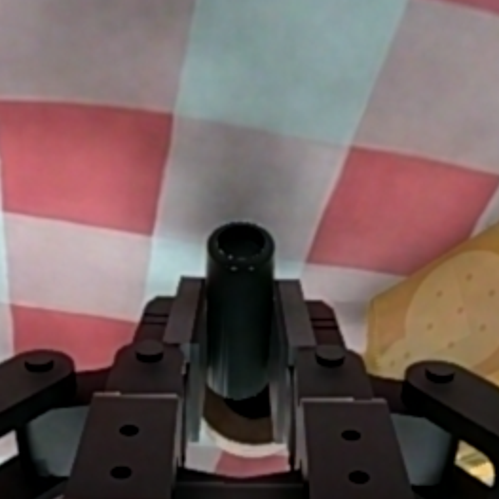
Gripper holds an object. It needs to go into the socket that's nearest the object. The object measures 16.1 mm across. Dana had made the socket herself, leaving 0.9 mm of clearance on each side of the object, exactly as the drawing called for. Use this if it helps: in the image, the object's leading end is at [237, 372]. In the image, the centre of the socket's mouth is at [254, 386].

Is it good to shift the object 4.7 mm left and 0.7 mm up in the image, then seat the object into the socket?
No. That move goes the wrong way. Tilt the object's rear end 20.6 deg down in the image, pivoting on its leading end. Shift the object 4.7 mm right and 0.7 mm up in the image. Then push it straight in.
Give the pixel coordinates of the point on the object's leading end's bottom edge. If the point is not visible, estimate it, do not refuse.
[237, 399]
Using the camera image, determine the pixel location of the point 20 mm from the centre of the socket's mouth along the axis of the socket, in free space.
[257, 365]
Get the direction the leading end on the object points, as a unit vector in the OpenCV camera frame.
[-0.04, 0.80, 0.60]
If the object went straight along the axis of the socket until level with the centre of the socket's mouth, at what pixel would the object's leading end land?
[236, 388]
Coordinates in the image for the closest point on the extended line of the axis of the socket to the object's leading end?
[256, 370]
